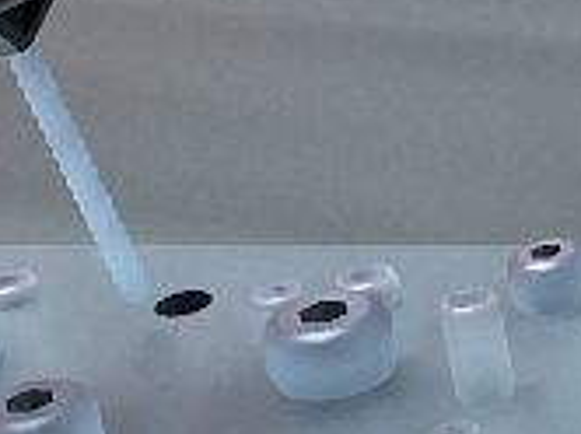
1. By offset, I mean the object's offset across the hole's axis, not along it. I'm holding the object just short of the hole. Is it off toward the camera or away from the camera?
It's off toward the camera.
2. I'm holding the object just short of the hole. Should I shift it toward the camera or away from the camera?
I should shift it away from the camera.
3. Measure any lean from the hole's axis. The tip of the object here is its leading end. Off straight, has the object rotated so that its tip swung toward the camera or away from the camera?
Away from the camera
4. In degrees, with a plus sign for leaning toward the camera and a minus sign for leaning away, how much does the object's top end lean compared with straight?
+15°
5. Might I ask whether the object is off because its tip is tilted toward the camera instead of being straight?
No
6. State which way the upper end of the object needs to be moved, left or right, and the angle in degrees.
Right, 10 degrees
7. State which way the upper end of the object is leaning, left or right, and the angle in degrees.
Left, 10 degrees
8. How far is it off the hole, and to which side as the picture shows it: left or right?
4.2 mm to the left
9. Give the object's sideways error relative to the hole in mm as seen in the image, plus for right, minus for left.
-4.2 mm
